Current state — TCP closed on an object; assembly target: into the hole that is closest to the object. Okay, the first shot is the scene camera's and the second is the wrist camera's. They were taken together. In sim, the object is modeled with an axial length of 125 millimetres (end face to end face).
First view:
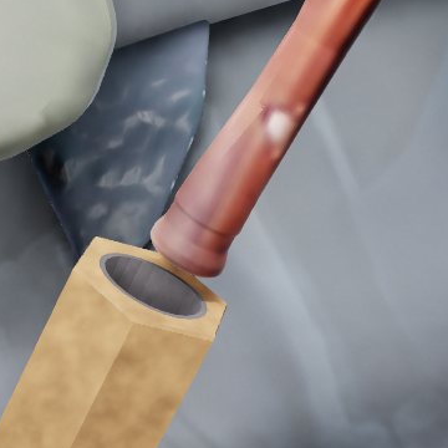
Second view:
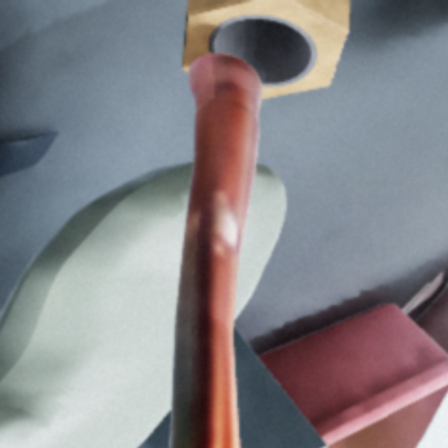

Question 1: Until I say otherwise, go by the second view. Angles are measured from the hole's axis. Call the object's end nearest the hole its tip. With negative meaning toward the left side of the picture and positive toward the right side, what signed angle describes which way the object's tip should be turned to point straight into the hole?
+1.7°
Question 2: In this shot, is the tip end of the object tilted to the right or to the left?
It's tilted to the left.
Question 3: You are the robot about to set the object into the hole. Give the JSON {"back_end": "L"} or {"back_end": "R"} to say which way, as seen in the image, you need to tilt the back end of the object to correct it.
{"back_end": "L"}
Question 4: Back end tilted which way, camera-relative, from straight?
Toward the camera.
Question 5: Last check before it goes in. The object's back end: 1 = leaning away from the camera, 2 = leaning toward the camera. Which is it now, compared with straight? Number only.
2
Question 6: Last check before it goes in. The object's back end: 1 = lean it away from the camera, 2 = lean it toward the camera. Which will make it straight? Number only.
1
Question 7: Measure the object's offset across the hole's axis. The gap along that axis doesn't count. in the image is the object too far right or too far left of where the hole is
too far left
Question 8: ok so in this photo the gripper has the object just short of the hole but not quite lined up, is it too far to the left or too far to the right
too far to the left
